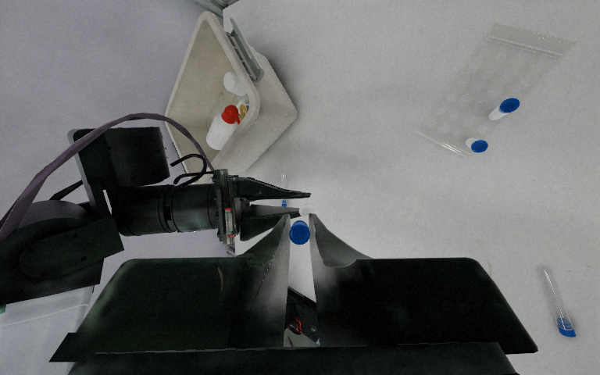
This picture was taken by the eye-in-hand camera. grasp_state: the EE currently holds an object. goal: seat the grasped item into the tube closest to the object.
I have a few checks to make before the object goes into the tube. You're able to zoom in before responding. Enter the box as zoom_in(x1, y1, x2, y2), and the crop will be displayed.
zoom_in(260, 160, 360, 260)
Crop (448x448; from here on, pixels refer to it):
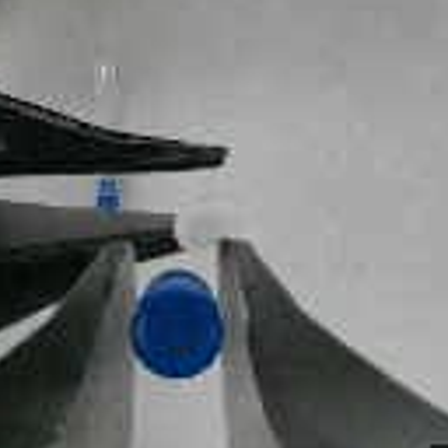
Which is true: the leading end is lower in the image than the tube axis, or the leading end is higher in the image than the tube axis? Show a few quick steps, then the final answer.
Leading end at (178, 301), tube at (205, 228)
Gap along the axis ≈ 33.6 mm
Pushed straight in, it lands at (181, 255)
Its miss has a component of 27.4 px down in the image
Scale that way ≈ 5.09 px/mm
Offset = 27.4 / 5.09 = 5.4 mm
=> lower
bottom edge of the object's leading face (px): (178, 335)
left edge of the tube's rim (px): (175, 228)
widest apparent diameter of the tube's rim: 59 px
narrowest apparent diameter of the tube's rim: 57 px
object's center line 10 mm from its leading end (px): (177, 320)
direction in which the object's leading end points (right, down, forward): [0.01, -0.07, 1.00]
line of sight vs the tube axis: 10°
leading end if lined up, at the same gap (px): (207, 267)
